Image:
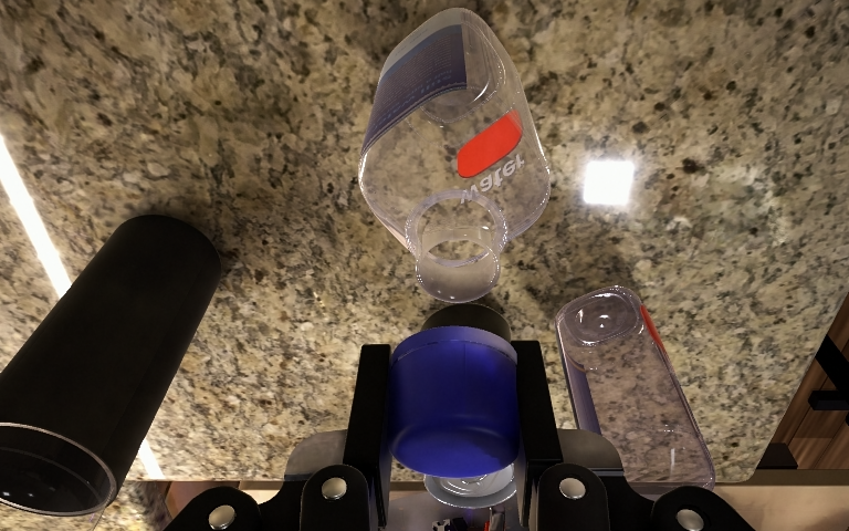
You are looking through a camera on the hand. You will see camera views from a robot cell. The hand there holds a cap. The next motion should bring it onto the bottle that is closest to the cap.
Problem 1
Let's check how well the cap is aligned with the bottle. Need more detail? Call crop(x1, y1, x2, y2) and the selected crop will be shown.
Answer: crop(300, 130, 620, 450)
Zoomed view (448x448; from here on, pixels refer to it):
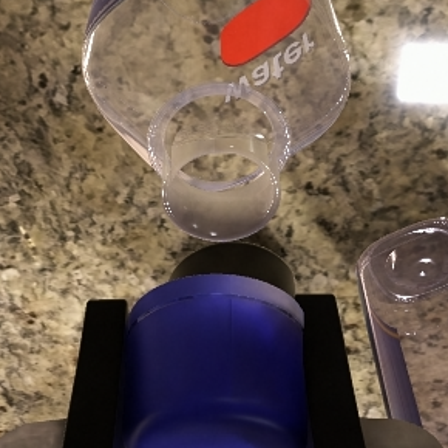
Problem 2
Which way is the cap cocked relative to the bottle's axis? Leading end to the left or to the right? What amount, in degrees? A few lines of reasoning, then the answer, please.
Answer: Leading end at (216, 325)
20 mm back along its center line: (217, 434)
If it were straight, that would be at (219, 420)
The difference has a component of 2.9 px to the left
At about 6.43 px/mm, that's 2.9 / 6.43 = 0.5 mm
Its rear end leans asin(0.5 / 20) = 1° that way, so its leading end points to the right
=> right, 1°
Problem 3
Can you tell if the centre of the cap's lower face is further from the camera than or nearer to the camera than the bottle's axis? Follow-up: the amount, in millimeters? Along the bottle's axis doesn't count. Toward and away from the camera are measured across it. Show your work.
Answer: Leading end at (216, 325), bottle at (220, 195)
Gap along the axis ≈ 37.6 mm
Pushed straight on, it lands at (212, 194)
Its miss has a component of 1.9 px nearer to the camera
Scale that way ≈ 3.81 px/mm
Offset = 1.9 / 3.81 = 0.5 mm
=> nearer, 0.5 mm
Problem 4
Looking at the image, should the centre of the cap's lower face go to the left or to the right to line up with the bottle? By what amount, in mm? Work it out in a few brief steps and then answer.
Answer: Leading end at (216, 325), bottle at (220, 195)
Gap along the axis ≈ 37.6 mm
Pushed straight on, it lands at (212, 194)
Its miss has a component of 8.1 px to the left
Scale that way ≈ 4.76 px/mm
Offset = 8.1 / 4.76 = 1.7 mm
=> right, 1.7 mm
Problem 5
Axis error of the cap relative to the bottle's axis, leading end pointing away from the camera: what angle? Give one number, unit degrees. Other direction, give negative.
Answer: -12
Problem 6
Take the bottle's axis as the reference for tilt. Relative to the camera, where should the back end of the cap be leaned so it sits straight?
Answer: Toward the camera
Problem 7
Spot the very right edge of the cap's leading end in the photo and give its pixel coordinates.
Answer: (305, 324)
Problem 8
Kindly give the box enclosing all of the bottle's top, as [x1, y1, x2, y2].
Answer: [161, 145, 281, 241]
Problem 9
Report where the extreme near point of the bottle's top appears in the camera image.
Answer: (219, 145)
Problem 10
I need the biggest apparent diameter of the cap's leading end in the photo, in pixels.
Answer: 177 px
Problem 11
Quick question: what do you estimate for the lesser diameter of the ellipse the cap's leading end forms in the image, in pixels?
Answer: 96 px
